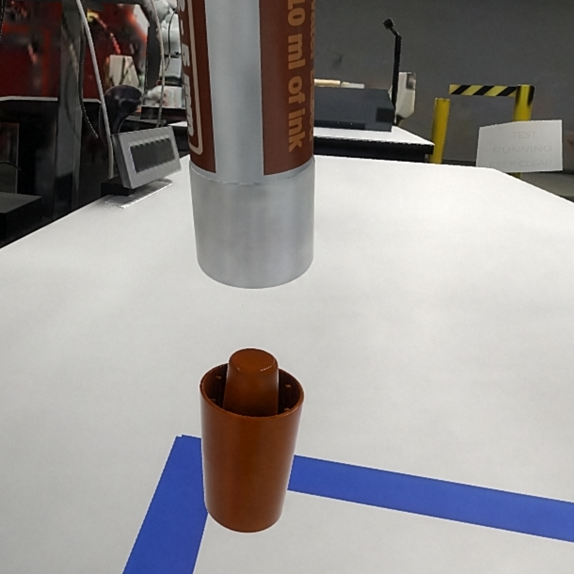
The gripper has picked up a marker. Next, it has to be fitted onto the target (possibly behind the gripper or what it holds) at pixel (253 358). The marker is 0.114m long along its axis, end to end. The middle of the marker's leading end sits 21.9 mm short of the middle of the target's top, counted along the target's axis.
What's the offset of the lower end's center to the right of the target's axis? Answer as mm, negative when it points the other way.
-1.0
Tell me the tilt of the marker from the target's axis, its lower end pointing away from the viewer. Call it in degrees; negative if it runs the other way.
15
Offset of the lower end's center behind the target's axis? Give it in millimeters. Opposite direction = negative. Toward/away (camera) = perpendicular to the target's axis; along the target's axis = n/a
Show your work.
Lower end at (254, 255), target at (253, 358)
Gap along the axis ≈ 21.9 mm
Pushed straight on, it lands at (245, 386)
Its miss has a component of 29.0 px toward the viewer
Scale that way ≈ 3.07 px/mm
Offset = 29.0 / 3.07 = 9.4 mm
Final answer: -9.4
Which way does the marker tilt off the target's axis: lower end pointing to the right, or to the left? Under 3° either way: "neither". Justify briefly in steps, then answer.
Lower end at (254, 255)
30 mm back along its center line: (247, 60)
If it were straight, that would be at (268, 56)
The difference has a component of 18.9 px to the left
At about 7.23 px/mm, that's 18.9 / 7.23 = 2.6 mm
Its top leans asin(2.6 / 30) = 5° that way, so its lower end points to the right
Final answer: Right
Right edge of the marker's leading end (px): (313, 255)
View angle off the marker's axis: 58°
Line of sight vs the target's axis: 62°
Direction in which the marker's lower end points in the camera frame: [0.06, 0.92, 0.40]
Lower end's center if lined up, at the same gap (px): (262, 238)
